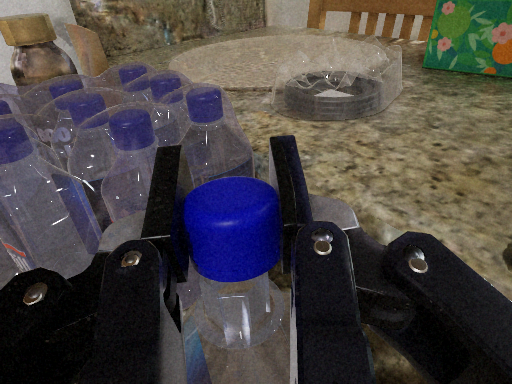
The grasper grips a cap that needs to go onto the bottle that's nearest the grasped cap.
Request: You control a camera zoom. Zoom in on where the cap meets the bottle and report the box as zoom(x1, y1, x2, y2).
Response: zoom(150, 160, 300, 310)
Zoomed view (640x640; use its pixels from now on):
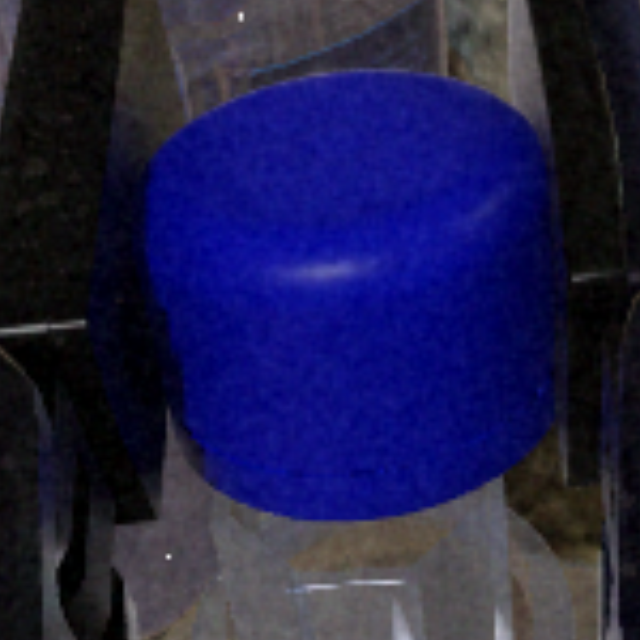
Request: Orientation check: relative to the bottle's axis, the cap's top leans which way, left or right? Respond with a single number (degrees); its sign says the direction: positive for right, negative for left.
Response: -1
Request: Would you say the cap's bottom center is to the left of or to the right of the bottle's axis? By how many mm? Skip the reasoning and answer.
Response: 2 mm right
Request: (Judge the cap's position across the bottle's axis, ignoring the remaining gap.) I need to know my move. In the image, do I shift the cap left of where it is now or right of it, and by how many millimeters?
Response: Left of it, 2 mm
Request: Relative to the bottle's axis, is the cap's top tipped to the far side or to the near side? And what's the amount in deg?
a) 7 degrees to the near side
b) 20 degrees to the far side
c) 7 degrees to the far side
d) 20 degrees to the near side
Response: c
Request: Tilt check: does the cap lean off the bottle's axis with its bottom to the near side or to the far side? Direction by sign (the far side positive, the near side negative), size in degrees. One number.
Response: -7
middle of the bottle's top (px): [358, 465]
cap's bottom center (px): [371, 386]
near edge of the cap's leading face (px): [389, 521]
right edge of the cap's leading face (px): [563, 355]
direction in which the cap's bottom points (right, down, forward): [0.09, 0.88, 0.46]
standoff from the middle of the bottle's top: 8 mm
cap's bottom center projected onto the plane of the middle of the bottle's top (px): [380, 462]
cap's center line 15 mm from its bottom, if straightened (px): [351, 227]
